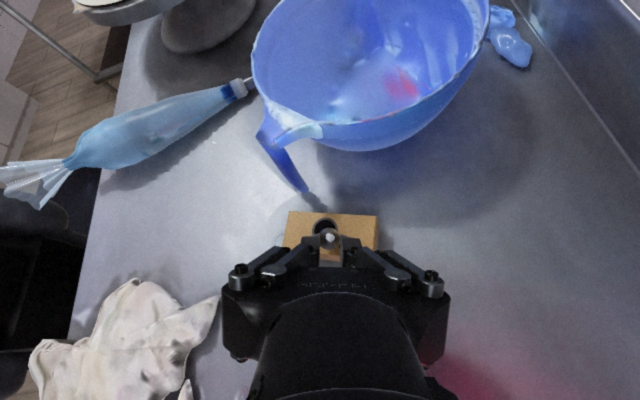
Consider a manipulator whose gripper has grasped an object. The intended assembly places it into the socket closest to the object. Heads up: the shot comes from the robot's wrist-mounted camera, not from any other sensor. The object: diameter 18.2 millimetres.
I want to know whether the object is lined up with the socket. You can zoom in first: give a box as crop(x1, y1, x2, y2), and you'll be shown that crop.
crop(290, 180, 390, 280)
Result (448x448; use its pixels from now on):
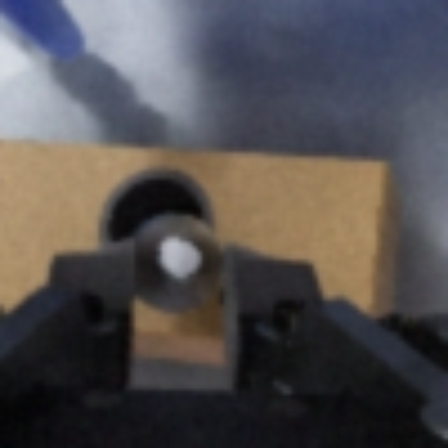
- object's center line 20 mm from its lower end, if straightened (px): (144, 232)

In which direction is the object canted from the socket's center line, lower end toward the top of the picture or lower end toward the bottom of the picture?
up
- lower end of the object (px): (173, 262)
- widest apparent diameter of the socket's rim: 98 px
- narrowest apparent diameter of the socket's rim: 91 px
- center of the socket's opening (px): (155, 224)
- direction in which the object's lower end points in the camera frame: [-0.01, 0.16, 0.99]

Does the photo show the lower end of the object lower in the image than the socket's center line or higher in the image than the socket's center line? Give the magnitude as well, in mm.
11.5 mm lower

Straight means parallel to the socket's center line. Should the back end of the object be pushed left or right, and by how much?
Left, 16°
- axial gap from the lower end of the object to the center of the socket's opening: 12.3 mm
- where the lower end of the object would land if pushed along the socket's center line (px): (189, 278)
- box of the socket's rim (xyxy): [108, 178, 203, 272]
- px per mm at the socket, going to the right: 4.9
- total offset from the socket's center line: 13.3 mm
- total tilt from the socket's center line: 21°
